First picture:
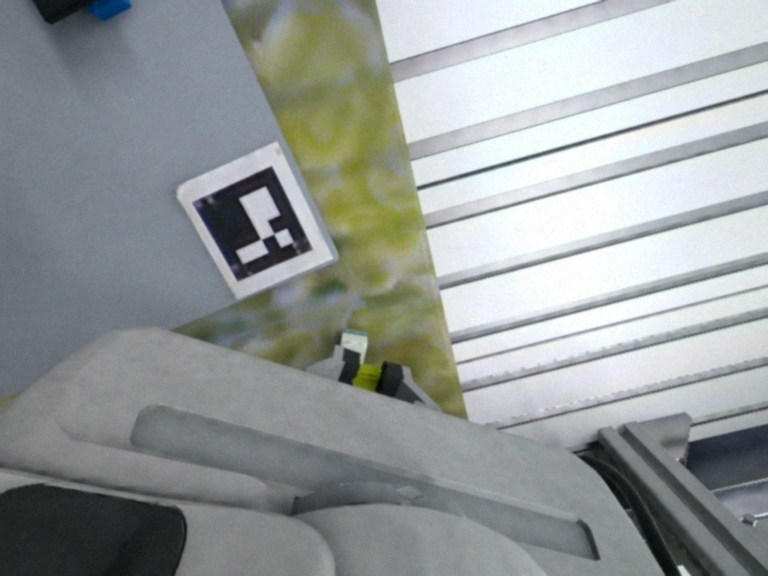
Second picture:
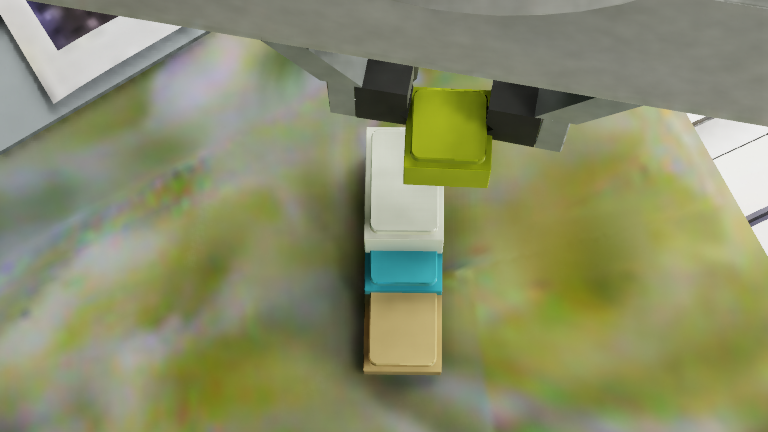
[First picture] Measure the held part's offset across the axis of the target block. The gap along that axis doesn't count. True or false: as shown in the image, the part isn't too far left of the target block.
True

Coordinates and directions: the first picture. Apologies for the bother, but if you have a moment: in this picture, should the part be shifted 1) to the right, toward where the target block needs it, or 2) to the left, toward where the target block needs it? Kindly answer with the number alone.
2

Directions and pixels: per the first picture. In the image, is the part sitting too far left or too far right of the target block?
Right

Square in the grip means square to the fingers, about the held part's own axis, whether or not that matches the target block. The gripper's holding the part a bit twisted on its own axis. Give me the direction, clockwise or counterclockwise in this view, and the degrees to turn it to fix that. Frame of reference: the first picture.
Clockwise, 8°

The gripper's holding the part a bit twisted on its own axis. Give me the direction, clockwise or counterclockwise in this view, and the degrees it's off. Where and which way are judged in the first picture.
Counterclockwise, 8°

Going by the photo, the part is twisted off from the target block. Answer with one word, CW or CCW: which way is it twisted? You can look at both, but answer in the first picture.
CW

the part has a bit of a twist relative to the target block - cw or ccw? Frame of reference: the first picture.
cw
